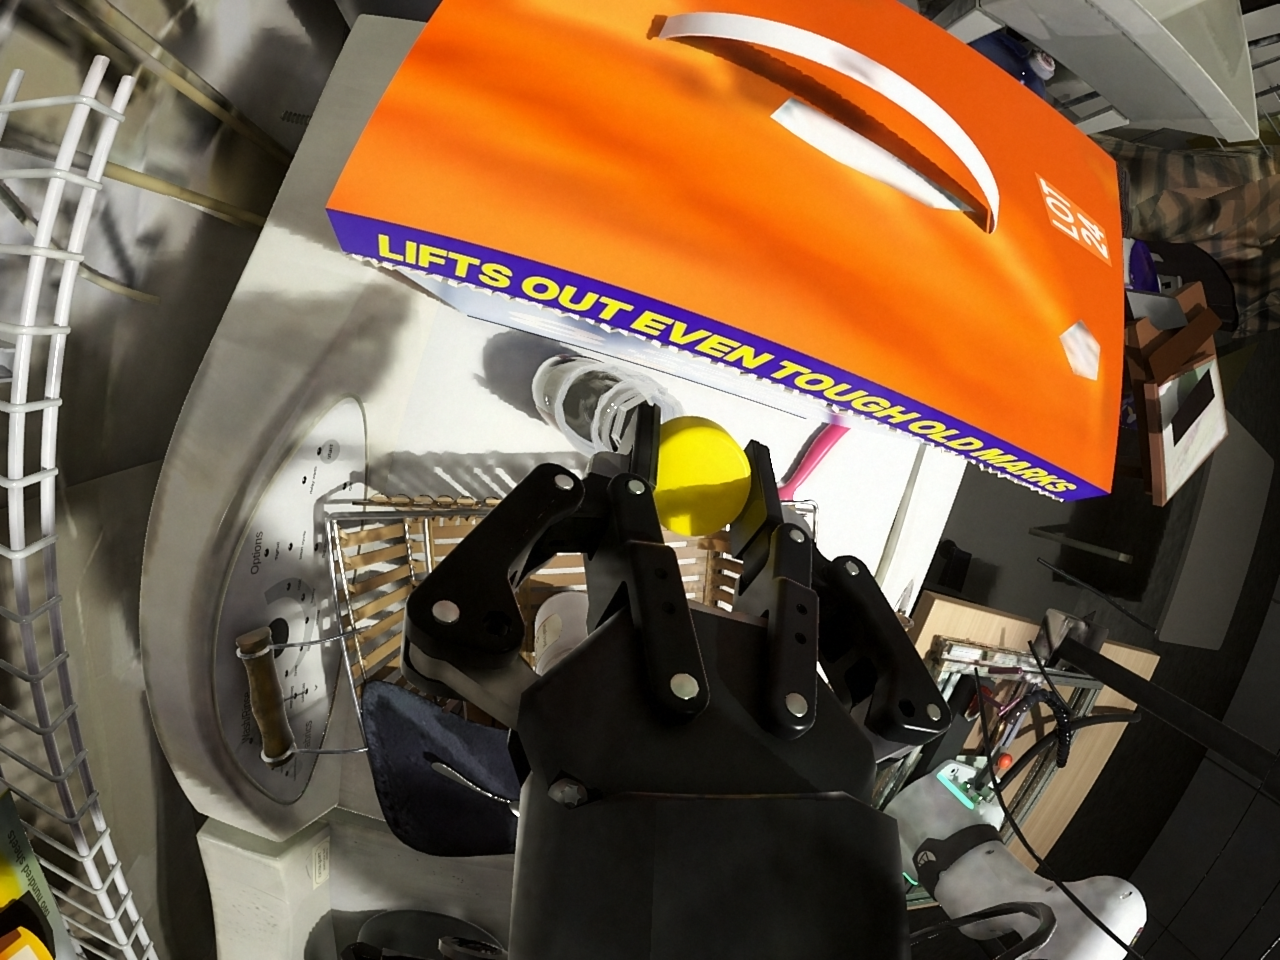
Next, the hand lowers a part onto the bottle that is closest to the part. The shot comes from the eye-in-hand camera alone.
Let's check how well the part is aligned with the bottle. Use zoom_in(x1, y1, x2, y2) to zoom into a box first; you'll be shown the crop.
zoom_in(560, 340, 760, 540)
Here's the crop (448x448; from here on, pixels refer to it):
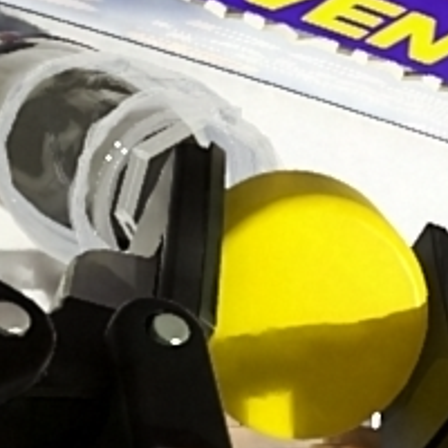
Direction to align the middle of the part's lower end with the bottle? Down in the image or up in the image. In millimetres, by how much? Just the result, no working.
Up, 8.6 mm
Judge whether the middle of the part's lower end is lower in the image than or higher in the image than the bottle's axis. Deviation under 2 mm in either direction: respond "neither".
Lower
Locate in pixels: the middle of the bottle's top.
[213, 208]
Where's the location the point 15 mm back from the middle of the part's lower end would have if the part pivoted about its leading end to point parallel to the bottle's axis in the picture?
[316, 307]
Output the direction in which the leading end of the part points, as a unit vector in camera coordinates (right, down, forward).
[-0.11, -0.30, 0.95]
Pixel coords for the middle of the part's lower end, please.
[289, 289]
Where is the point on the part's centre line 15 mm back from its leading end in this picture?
[310, 320]
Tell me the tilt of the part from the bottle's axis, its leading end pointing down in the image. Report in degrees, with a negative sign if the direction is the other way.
-7
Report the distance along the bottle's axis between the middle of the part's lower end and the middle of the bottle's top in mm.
Unclear from nearly end-on: about 12 to 35 mm. A side view would help.
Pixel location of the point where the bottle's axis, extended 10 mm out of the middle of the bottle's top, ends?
[225, 215]
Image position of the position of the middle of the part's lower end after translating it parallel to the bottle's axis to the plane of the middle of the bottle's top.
[243, 258]
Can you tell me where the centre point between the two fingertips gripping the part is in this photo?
[298, 236]
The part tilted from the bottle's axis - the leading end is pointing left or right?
Right
